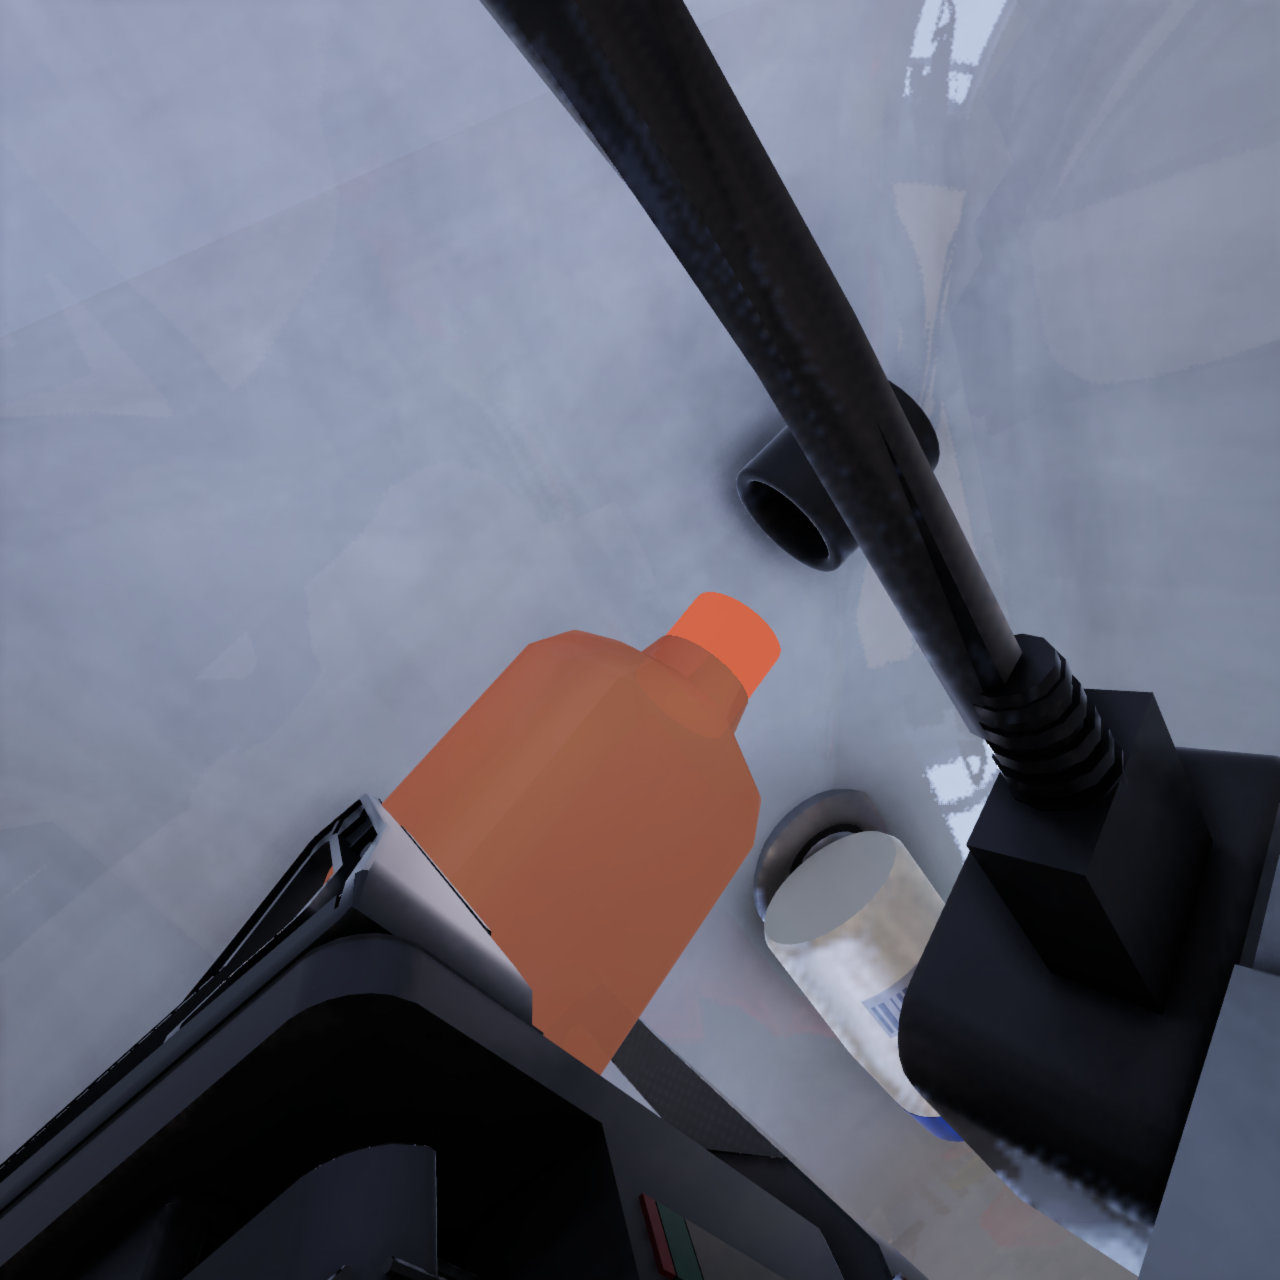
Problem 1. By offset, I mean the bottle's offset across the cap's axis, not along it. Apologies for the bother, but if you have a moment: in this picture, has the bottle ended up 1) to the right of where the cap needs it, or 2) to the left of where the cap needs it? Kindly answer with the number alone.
1
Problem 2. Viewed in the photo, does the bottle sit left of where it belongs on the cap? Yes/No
No
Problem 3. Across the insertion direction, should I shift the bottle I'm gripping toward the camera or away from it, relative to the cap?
I should shift it toward the camera.
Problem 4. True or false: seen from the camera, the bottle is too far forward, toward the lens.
False
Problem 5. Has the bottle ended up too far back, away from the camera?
Yes
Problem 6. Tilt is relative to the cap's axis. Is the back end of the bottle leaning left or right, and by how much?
Right, 6°
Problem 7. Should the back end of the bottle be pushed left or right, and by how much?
Left, 6°
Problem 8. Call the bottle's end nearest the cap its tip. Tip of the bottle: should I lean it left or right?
Right.
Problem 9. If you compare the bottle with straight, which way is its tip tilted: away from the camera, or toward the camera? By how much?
Away from the camera, 16 degrees
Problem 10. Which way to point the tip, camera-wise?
Toward the camera.
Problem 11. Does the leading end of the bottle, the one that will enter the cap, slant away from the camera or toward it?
away
